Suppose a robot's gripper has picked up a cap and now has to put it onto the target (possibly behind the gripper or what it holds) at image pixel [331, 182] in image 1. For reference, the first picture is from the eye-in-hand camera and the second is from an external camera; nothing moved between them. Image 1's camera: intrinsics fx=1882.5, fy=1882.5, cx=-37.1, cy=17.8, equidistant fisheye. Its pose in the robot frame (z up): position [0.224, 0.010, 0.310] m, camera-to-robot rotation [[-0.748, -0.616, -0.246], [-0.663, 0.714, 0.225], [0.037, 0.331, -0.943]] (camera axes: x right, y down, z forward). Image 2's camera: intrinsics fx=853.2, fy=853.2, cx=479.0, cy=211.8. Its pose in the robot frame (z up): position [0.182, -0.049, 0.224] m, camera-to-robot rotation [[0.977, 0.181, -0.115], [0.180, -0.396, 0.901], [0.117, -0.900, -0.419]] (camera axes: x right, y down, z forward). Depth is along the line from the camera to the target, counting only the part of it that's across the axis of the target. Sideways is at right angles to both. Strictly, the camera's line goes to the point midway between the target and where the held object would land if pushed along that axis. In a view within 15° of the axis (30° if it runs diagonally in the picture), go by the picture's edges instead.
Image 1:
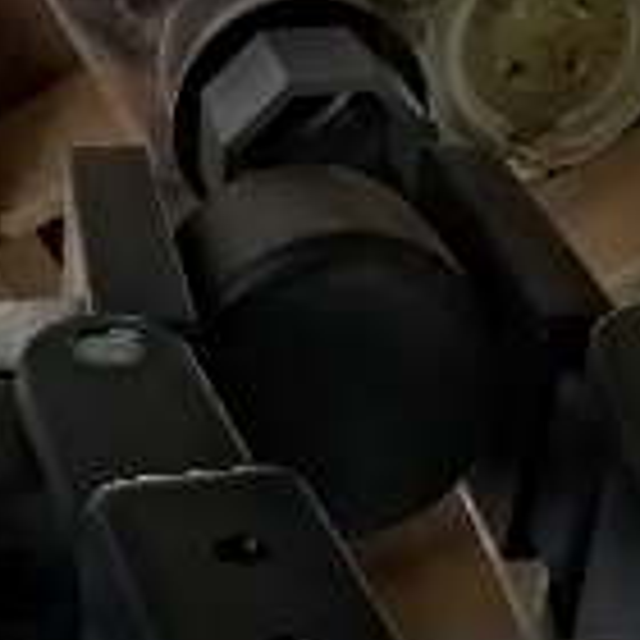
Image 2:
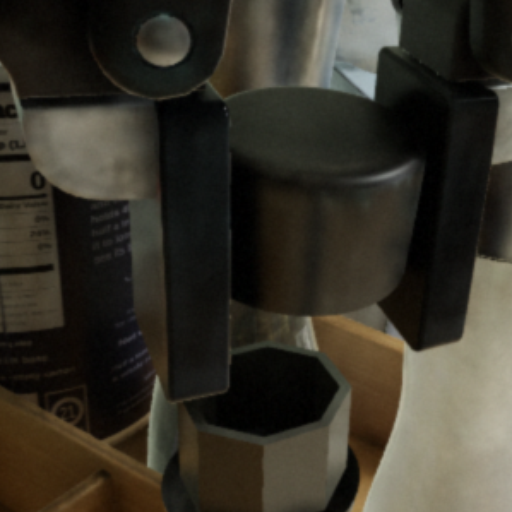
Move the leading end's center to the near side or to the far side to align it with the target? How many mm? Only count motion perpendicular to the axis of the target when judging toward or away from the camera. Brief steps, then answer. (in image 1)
Image 1: leading end at [296, 310], target at [331, 182]
Image 2: leading end at [304, 254], target at [266, 388]
Let g be the gap along the axis, d the offset away from image 1's camera, and s the offset to the right in image 1
s ≈ -7.7 mm
In image 1 it looks 8.4 mm out along the axis: 0.46 g + 0.88 d + 0.04 s = 8.4
In image 2 it looks 17.0 mm out along the axis: 0.8 g + 0.42 d - 0.43 s = 17.0
Solving: g = 16.4 mm, d = 1.3 mm
So: 1.3 mm to the near side
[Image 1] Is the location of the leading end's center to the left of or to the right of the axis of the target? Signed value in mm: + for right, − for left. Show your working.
Leading end at [296, 310], target at [331, 182]
Gap along the axis ≈ 16.6 mm
Pushed straight on, it lands at [261, 227]
Its miss has a component of 82.1 px left
Scale that way ≈ 10.65 px/mm
Offset = 82.1 / 10.65 = 7.7 mm
So: -7.7
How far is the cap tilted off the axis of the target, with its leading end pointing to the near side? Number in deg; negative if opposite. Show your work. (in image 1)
Leading end at [296, 310]
10 mm back along its center line: [319, 357]
If it were straight, that would be at [320, 368]
The difference has a component of 9.0 px to the near side
At about 10.29 px/mm, that's 9.0 / 10.29 = 0.9 mm
Its back end leans asin(0.9 / 10) = 5° that way, so its leading end points to the far side
So: -5
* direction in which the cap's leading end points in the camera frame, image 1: [-0.03, -0.24, 0.97]
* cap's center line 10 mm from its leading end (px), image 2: [310, 187]
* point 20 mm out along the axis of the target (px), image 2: [268, 254]
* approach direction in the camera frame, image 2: [-0.12, 0.90, 0.42]
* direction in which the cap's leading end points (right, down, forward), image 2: [-0.17, 0.86, 0.48]
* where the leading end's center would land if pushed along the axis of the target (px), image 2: [300, 359]
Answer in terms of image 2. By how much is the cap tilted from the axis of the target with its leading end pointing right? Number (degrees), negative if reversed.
-2
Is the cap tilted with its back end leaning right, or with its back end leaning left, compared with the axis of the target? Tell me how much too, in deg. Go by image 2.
2 degrees right
